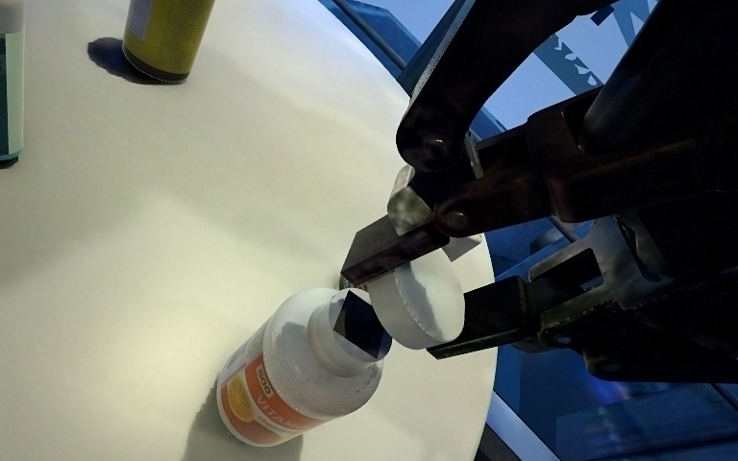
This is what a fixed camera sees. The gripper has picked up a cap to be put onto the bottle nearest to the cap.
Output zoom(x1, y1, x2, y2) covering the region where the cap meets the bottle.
zoom(300, 200, 480, 380)
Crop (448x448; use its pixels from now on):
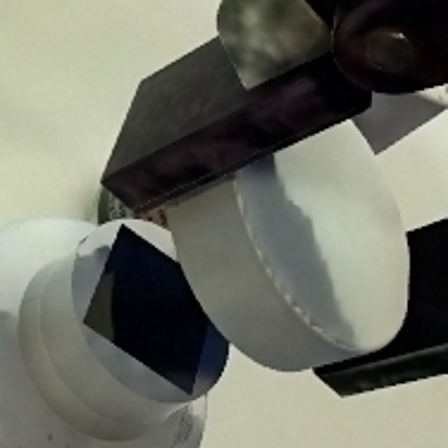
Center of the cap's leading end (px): (262, 231)
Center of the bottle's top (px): (154, 305)
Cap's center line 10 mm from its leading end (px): (317, 209)
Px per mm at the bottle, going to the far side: 4.5
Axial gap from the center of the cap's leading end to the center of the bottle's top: 25.1 mm
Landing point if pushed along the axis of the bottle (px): (161, 301)
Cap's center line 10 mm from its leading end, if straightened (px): (309, 198)
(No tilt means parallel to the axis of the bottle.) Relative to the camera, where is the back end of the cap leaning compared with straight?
Away from the camera
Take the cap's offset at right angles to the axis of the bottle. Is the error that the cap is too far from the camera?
Yes
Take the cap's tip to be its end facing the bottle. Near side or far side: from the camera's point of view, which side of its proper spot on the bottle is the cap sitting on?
Far side
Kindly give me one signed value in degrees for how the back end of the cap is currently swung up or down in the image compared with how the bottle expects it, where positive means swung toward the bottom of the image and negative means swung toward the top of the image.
+11°
